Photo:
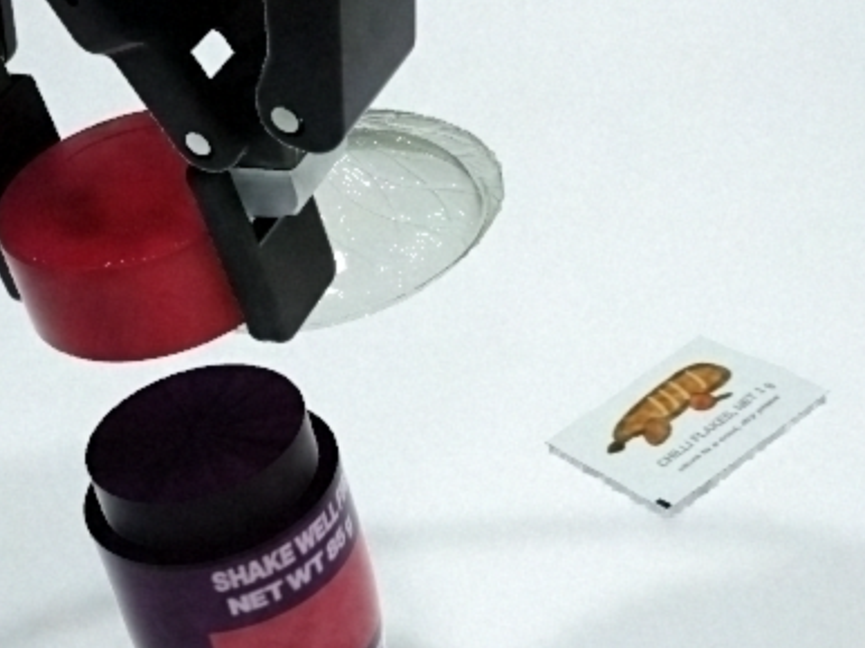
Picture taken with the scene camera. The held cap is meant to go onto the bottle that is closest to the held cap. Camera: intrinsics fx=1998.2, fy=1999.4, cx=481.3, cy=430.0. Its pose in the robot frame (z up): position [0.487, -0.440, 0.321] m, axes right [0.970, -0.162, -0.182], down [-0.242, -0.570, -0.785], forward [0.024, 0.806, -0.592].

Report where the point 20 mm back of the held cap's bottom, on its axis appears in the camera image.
(131, 181)

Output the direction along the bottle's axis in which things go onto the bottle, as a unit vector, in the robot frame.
[0.00, 0.00, -1.00]

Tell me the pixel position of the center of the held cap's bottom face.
(165, 274)

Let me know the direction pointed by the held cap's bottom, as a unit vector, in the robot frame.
[0.02, 0.05, -1.00]

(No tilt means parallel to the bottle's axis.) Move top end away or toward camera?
away

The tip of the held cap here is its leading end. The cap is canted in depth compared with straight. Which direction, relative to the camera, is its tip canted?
Away from the camera

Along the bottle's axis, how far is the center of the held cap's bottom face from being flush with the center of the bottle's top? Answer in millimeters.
32.7 mm

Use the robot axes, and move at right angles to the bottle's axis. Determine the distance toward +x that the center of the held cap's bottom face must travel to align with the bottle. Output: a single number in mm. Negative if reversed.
-3.6

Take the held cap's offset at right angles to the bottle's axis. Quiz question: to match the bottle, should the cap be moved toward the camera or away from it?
Toward it

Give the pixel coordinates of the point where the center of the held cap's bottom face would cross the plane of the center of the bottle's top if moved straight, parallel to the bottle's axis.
(213, 420)

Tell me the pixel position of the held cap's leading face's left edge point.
(30, 320)

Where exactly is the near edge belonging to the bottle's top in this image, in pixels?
(215, 494)

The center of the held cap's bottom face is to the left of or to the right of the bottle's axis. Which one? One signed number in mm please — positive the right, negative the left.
3.9

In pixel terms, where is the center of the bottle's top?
(194, 430)

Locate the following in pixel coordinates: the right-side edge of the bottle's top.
(303, 394)

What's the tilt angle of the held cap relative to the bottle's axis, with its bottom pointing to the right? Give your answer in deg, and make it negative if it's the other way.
1
